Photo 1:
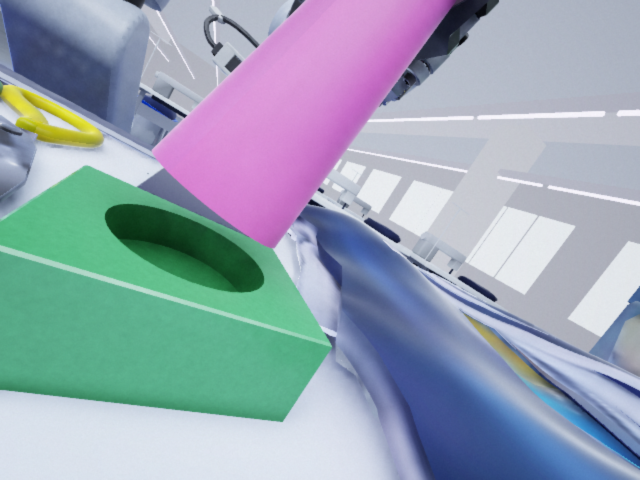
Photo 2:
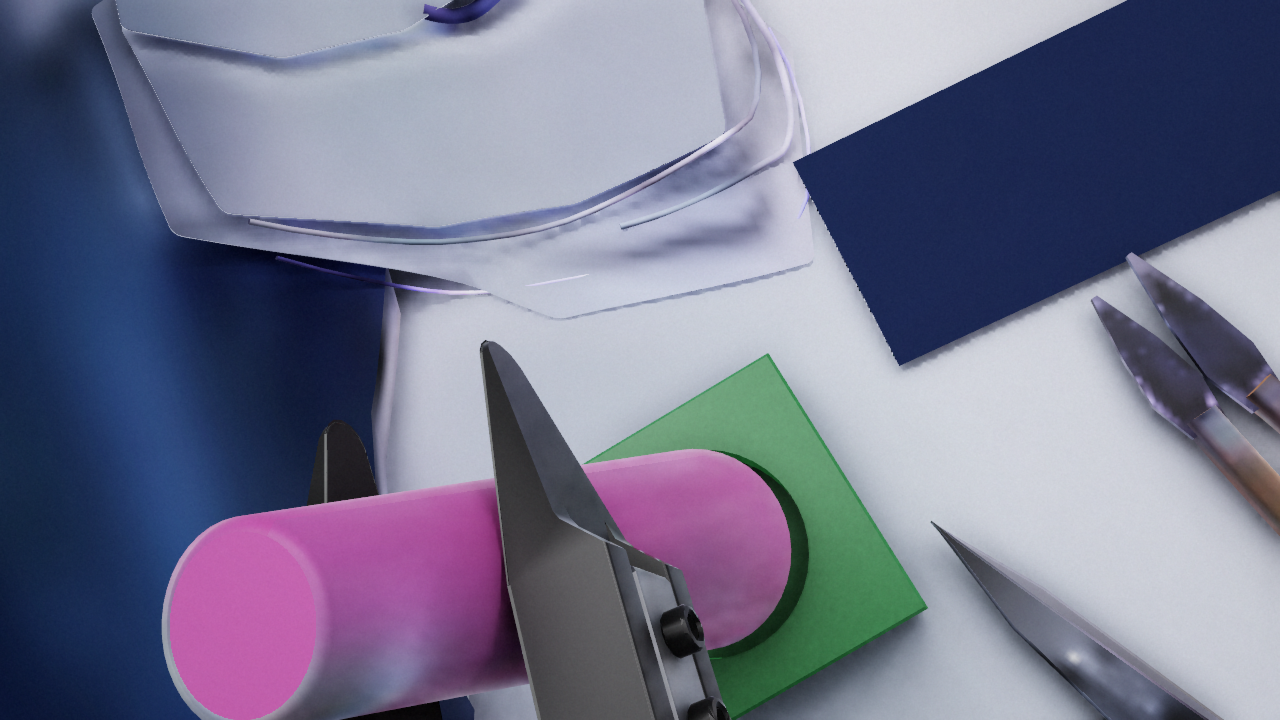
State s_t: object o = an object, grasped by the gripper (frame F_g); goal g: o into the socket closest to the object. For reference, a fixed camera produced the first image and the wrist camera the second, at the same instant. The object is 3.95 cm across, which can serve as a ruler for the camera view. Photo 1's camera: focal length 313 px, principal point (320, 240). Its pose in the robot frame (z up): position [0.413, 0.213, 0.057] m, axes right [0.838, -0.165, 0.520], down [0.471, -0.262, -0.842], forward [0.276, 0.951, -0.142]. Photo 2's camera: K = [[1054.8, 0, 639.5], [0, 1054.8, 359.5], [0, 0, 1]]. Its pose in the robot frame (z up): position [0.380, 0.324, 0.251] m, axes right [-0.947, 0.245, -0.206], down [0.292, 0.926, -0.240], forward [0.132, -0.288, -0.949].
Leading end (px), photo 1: (219, 201)
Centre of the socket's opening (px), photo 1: (194, 245)
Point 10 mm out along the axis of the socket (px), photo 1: (211, 214)
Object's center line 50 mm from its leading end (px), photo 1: (339, 60)
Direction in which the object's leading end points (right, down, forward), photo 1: [-0.65, 0.76, 0.01]
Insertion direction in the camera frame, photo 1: [-0.52, 0.84, 0.14]
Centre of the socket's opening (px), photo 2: (704, 552)
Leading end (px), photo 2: (693, 548)
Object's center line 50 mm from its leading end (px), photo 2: (593, 566)
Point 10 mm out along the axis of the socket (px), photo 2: (697, 548)
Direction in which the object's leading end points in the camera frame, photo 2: [0.36, 0.11, 0.93]
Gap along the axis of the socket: 14.3 mm
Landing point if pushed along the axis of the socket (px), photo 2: (704, 553)
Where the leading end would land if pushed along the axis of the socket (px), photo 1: (194, 245)

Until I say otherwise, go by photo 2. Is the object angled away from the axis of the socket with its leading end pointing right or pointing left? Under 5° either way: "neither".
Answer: Right

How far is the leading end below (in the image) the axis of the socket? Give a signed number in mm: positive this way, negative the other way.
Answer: 0.2

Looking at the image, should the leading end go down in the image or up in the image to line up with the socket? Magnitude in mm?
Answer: Up, 0.2 mm

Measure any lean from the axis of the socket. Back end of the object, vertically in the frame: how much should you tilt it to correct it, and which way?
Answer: 7°, up

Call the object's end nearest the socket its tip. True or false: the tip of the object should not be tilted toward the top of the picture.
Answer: True
